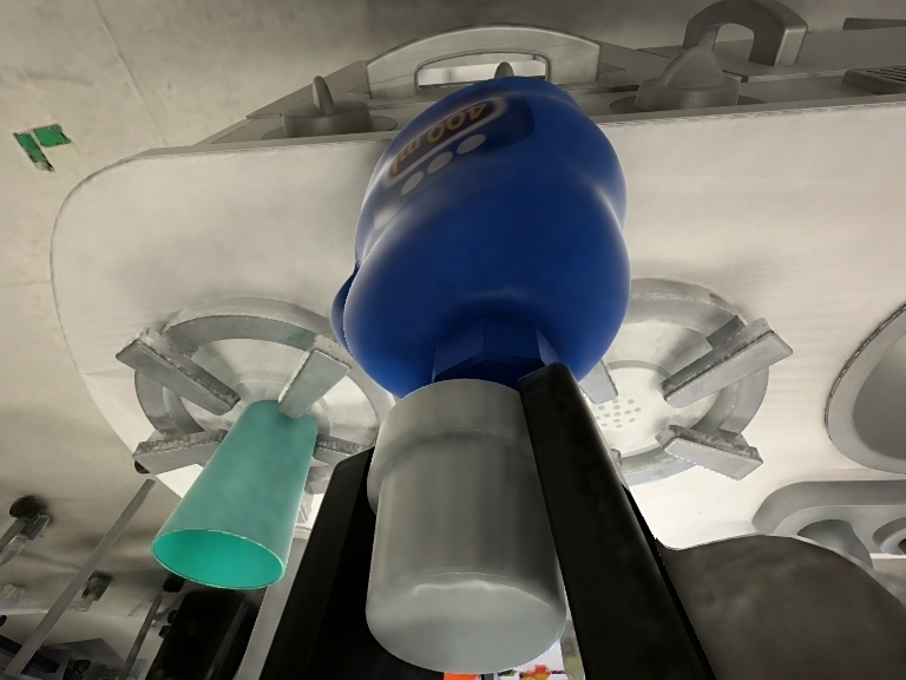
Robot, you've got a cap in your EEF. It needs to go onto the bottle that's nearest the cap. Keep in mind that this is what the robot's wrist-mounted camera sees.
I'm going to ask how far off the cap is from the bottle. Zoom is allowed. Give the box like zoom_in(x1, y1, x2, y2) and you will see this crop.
zoom_in(180, 130, 730, 680)
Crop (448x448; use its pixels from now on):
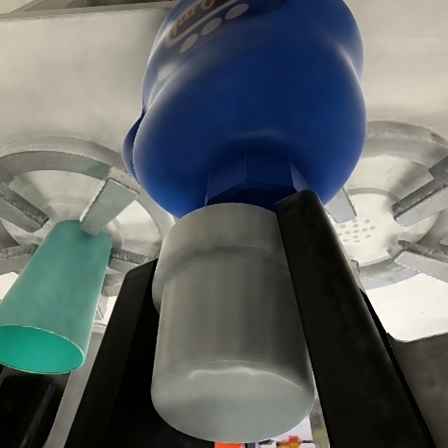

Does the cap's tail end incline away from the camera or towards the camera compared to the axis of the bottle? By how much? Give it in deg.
7.0° towards

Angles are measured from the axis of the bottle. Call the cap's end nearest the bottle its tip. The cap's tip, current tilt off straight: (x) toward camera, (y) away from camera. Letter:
y

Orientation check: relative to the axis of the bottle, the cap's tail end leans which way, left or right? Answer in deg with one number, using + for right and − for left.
-0.2

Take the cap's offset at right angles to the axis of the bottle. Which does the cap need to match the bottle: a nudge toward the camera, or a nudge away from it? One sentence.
It needs a nudge toward the camera.

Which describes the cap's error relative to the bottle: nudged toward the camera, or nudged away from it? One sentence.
It's nudged away from the camera.

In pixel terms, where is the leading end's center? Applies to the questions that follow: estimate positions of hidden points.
[232, 259]

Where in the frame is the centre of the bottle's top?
[257, 223]

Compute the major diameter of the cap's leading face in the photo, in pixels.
144

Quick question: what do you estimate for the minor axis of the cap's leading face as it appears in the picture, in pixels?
105

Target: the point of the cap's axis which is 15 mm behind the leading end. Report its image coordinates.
[231, 339]

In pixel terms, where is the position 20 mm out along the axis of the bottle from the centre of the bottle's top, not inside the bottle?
[266, 337]

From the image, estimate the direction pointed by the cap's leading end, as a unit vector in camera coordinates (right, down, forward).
[0.04, -0.51, 0.86]

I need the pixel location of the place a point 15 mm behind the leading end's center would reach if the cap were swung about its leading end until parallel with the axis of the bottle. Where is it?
[232, 346]

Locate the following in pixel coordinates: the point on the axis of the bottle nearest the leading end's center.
[258, 240]
